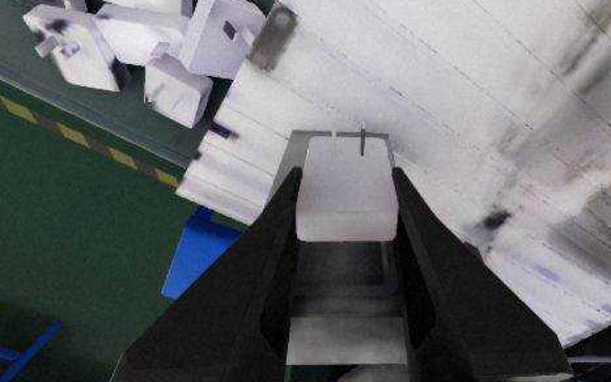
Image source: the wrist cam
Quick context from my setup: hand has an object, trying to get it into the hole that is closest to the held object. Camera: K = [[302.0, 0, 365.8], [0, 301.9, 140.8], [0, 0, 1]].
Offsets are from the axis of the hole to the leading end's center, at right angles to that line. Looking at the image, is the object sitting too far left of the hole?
No
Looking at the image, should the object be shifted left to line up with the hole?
Yes
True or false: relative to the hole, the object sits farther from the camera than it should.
True
